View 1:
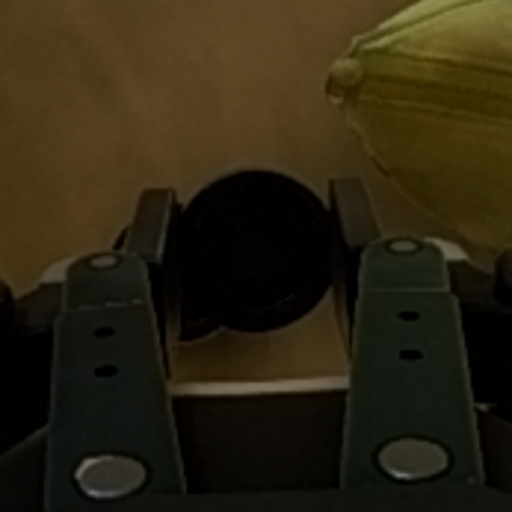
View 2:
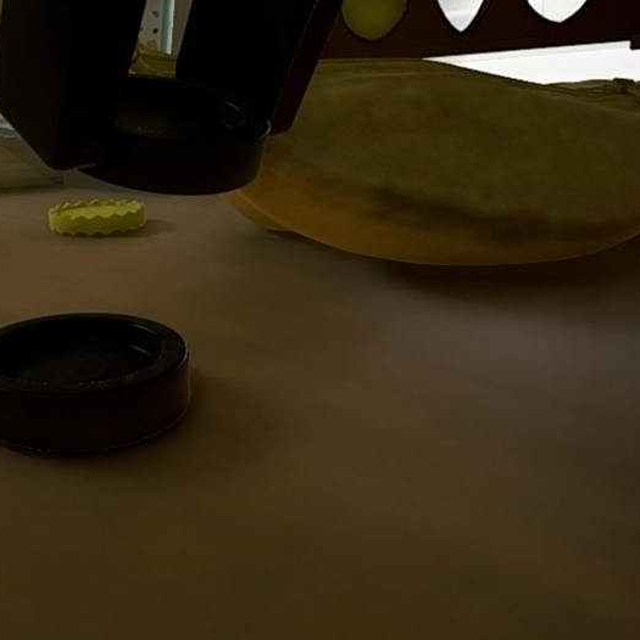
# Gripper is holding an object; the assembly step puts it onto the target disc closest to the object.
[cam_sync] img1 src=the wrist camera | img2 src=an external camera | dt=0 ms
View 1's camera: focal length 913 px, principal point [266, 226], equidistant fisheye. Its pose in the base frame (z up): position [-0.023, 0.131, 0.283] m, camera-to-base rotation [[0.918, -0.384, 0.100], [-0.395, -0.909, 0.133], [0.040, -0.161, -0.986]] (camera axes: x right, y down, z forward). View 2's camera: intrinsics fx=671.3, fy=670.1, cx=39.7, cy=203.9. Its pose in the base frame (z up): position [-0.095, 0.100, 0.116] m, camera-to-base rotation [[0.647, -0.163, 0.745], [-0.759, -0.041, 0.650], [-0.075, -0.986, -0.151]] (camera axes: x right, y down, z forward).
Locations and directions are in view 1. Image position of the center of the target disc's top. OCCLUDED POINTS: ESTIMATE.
[177, 272]
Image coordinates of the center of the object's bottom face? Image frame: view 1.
[253, 245]
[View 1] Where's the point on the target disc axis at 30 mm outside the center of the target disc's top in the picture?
[168, 254]
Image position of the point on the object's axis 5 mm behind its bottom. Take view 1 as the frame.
[255, 250]
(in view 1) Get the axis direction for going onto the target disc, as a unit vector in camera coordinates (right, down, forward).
[-0.04, 0.16, 0.99]
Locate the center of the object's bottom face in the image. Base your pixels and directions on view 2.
[150, 150]
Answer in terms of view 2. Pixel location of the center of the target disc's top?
[74, 346]
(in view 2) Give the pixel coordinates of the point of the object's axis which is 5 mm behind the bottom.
[156, 118]
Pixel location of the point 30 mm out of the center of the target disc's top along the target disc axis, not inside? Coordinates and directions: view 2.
[59, 134]
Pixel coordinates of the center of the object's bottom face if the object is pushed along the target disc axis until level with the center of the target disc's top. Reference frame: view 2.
[158, 318]
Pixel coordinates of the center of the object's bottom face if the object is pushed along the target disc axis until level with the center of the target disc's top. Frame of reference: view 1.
[250, 261]
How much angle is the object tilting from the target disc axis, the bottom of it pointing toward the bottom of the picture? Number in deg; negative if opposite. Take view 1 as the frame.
-21
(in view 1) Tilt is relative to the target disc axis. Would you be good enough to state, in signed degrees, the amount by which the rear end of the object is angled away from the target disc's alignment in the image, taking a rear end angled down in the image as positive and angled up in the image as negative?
+21°
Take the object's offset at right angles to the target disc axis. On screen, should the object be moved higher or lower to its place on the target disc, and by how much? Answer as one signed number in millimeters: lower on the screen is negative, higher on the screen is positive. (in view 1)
-2.6 mm
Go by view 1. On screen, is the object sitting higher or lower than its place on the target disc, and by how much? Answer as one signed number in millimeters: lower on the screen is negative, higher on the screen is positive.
+2.6 mm
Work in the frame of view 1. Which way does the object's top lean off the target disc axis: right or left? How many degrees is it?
Right, 1°
